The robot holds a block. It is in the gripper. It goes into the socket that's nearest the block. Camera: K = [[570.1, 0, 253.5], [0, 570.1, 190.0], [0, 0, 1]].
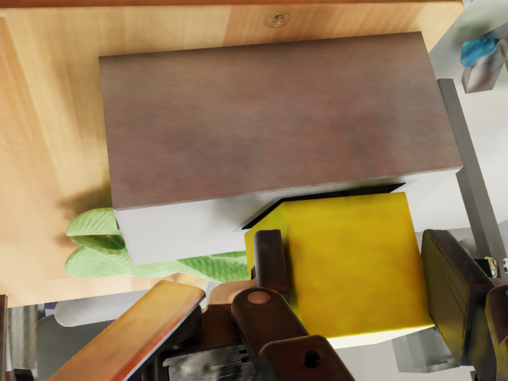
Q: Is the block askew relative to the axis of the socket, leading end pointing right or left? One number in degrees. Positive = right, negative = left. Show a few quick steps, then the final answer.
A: Leading end at (320,213)
30 mm back along its center line: (338,305)
If it were straight, that would be at (341,306)
The difference has a component of 2.7 px left
At about 3.31 px/mm, that's 2.7 / 3.31 = 0.8 mm
Its rear end leans asin(0.8 / 30) = 2° that way, so its leading end points right
Final answer: 2
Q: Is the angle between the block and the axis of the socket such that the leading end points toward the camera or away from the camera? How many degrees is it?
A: Away, 4 degrees
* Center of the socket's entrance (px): (319,207)
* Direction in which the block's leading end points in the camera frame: [-0.13, -0.92, 0.38]
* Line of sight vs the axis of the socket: 74 degrees
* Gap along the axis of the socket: 2.6 mm
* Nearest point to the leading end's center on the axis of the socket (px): (321,214)
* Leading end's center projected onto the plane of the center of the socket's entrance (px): (319,206)
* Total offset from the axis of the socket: 1.6 mm
